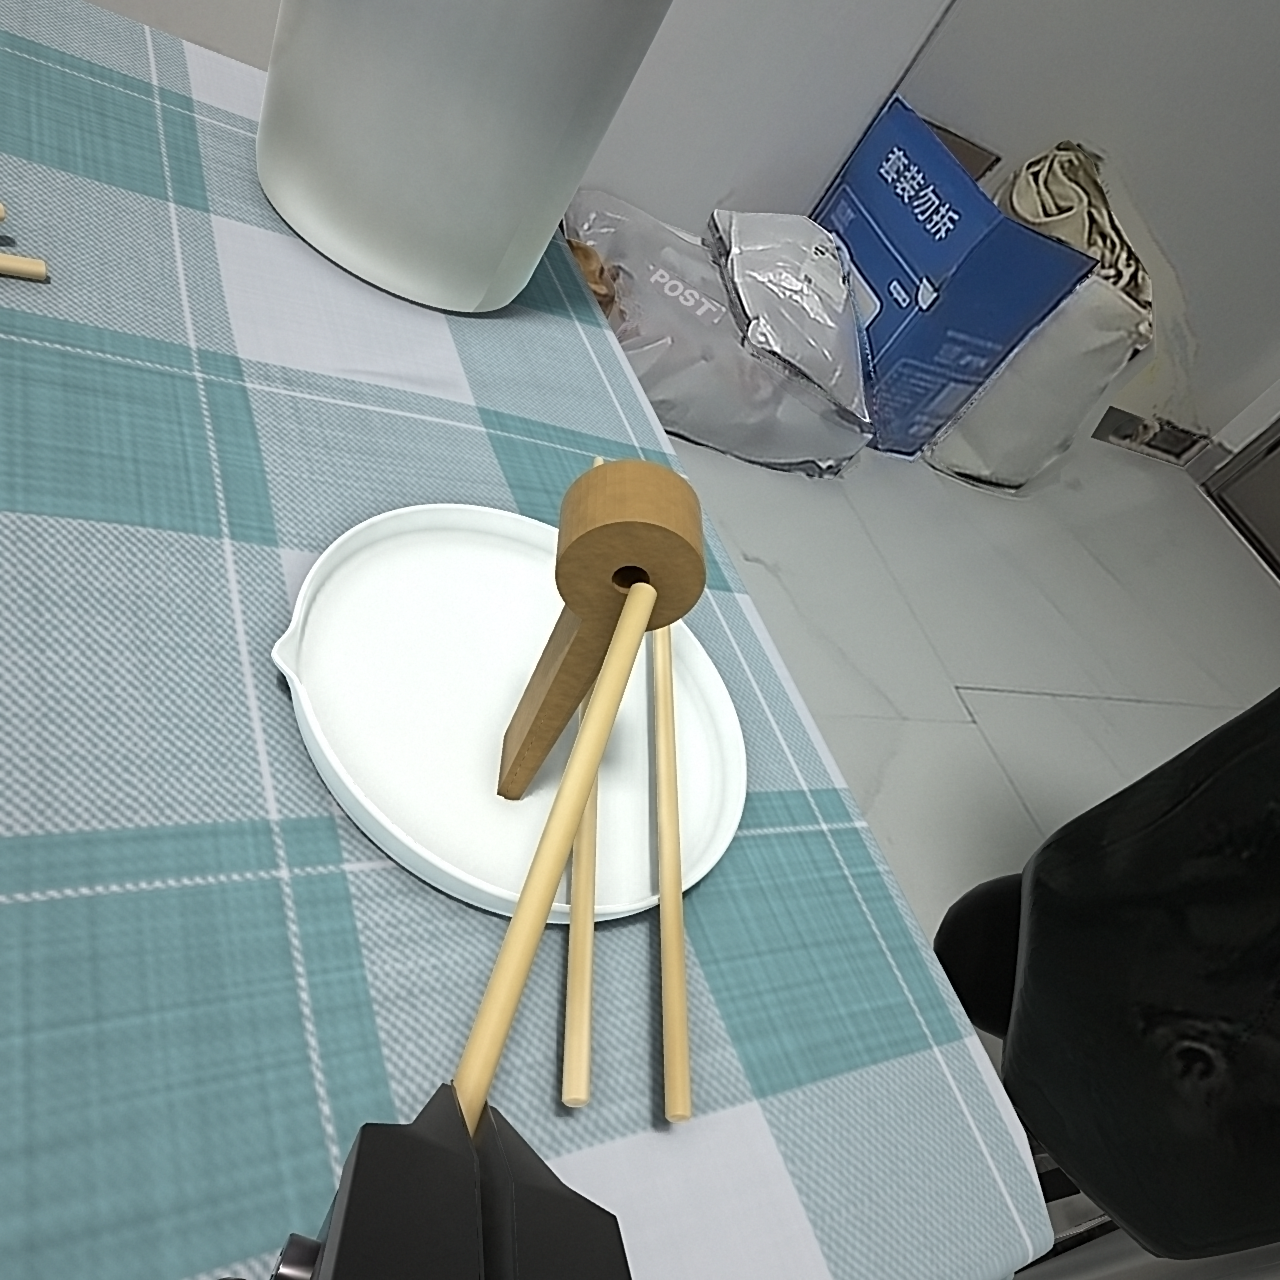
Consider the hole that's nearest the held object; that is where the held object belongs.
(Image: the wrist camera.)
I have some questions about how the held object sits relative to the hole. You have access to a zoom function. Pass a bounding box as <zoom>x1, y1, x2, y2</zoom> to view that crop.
<zoom>560, 550, 700, 690</zoom>
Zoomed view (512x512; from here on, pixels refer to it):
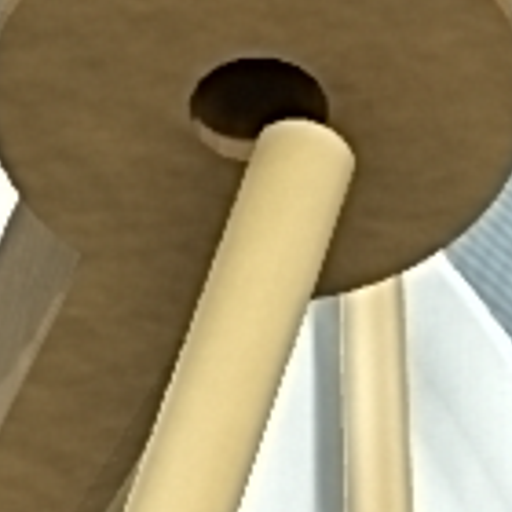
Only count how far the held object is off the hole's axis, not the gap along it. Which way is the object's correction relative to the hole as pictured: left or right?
Left
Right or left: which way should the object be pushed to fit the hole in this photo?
It should be pushed to the left.
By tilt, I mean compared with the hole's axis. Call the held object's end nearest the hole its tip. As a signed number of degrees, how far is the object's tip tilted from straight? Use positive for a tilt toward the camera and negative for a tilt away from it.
+12°
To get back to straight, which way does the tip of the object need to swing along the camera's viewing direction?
Away from the camera
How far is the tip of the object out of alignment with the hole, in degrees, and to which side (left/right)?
16 degrees, right
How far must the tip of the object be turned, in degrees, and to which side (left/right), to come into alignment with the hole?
16 degrees, left
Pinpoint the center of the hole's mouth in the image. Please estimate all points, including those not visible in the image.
[258, 110]
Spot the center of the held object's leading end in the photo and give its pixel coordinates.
[309, 144]
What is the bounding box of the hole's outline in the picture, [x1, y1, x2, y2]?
[188, 57, 328, 161]
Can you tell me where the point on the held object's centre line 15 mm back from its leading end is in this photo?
[222, 392]
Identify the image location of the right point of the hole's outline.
[329, 110]
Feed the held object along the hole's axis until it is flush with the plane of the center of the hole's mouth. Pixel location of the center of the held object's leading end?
[309, 116]
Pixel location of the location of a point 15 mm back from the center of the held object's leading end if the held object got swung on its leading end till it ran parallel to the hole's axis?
[311, 360]
